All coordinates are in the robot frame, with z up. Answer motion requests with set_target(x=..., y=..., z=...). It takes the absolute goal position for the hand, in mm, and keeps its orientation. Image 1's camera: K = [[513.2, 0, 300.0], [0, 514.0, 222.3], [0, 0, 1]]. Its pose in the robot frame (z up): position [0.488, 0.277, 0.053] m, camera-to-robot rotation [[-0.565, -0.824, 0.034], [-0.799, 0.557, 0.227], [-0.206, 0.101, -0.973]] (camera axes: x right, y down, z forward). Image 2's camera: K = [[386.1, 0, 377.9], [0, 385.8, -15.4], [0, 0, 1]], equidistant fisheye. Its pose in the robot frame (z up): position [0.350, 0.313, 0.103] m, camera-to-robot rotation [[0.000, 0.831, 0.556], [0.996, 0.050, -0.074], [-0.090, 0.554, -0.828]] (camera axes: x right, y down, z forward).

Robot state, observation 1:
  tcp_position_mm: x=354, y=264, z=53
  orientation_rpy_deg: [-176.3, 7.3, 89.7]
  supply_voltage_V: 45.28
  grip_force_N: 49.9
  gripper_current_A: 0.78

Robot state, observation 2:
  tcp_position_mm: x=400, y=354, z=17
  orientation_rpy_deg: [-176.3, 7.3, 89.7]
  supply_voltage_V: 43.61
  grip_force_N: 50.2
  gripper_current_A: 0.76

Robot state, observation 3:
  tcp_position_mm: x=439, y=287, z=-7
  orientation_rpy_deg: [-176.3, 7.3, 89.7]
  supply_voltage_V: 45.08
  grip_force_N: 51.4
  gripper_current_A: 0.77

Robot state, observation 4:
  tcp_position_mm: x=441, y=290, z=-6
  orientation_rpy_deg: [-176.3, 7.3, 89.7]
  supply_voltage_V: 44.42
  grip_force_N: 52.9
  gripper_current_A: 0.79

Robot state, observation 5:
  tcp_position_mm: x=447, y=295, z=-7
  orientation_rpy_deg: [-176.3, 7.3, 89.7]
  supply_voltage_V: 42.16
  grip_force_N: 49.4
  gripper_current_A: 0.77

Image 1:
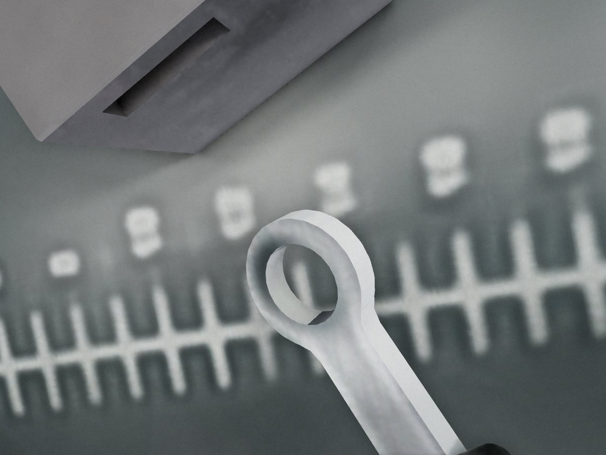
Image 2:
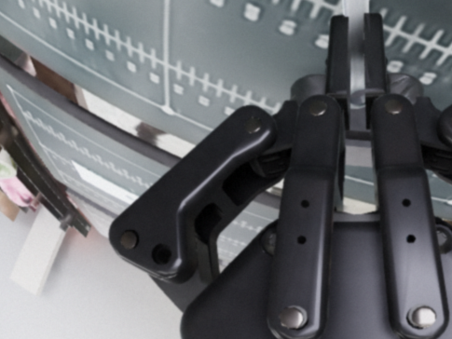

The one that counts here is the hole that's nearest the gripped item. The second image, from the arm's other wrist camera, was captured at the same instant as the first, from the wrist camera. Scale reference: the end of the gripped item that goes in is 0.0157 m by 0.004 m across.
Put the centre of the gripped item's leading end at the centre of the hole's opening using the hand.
set_target(x=469, y=294, z=-4)
